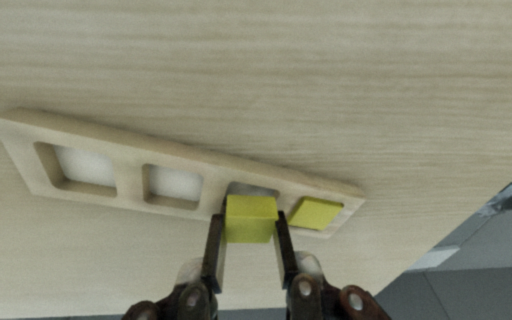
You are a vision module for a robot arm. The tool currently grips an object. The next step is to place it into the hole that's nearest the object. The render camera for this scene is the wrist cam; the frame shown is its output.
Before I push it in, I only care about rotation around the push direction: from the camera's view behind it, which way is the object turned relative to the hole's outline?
Counterclockwise
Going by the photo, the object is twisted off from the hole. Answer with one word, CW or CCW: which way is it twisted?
CCW
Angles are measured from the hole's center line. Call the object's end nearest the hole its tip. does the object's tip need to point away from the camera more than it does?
yes
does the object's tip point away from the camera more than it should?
no
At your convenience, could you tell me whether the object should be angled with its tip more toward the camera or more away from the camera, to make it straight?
Away
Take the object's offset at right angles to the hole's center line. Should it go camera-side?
Yes.
